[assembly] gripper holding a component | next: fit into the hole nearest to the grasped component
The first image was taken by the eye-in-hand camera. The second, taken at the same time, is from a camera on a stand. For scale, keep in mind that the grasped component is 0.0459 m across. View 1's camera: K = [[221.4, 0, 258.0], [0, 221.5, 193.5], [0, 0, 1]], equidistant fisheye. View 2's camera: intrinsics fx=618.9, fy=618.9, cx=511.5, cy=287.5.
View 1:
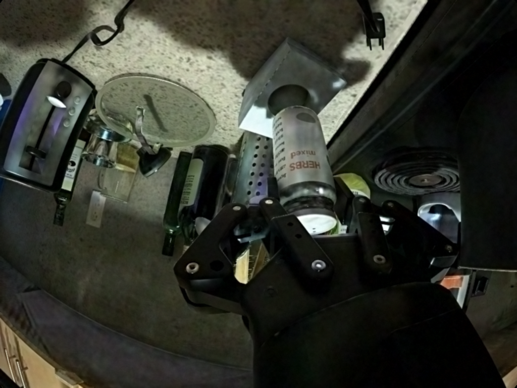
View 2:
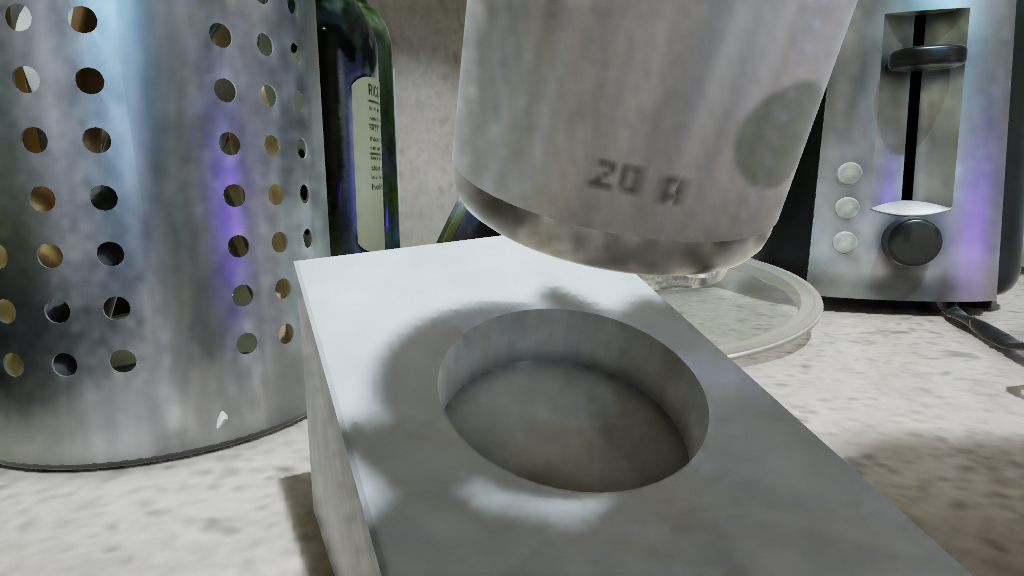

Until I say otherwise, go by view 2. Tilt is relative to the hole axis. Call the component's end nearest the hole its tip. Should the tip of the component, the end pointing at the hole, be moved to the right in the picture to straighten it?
Yes

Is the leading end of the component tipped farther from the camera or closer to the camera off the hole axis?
Closer

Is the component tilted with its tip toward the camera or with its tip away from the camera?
It's tilted 5° with its tip toward the camera.
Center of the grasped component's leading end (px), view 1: (295, 122)
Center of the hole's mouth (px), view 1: (289, 102)
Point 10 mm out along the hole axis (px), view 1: (291, 108)
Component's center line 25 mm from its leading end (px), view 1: (298, 141)
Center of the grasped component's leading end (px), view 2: (603, 214)
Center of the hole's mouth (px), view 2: (572, 383)
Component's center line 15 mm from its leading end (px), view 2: (626, 111)
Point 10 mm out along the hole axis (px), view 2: (580, 337)
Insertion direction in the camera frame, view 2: [-0.09, 0.85, 0.53]
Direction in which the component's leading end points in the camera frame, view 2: [-0.14, 0.88, 0.46]
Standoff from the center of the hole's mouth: 0.0327 m
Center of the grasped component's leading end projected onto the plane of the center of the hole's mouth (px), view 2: (573, 383)
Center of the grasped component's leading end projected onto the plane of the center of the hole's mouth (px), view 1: (289, 102)

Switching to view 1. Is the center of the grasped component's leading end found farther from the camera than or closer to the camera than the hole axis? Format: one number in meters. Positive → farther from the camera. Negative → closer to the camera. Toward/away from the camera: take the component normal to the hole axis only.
-0.0001

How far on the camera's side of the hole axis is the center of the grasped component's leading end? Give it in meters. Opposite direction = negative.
0.0001
